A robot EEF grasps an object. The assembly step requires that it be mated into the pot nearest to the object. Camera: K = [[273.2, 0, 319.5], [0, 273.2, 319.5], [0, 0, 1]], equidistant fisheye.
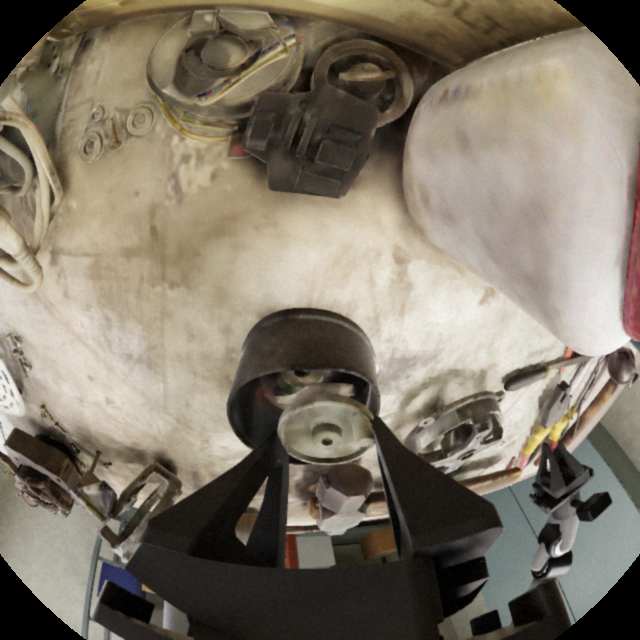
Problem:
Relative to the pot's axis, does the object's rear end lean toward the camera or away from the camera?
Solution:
toward

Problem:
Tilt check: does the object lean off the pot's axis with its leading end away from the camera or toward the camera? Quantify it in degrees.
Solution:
5 deg away

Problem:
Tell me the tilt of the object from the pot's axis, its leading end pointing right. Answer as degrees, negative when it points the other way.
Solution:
10

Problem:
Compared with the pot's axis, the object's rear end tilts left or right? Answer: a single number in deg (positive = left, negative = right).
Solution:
10

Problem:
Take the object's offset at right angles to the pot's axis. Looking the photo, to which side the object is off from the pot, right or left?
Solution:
Right
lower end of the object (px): x=326, y=428
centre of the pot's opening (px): x=304, y=425
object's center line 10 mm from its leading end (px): x=326, y=445
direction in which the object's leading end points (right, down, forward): [0.04, -0.43, 0.90]
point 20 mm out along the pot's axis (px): x=309, y=461
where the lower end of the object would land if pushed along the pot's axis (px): x=325, y=422
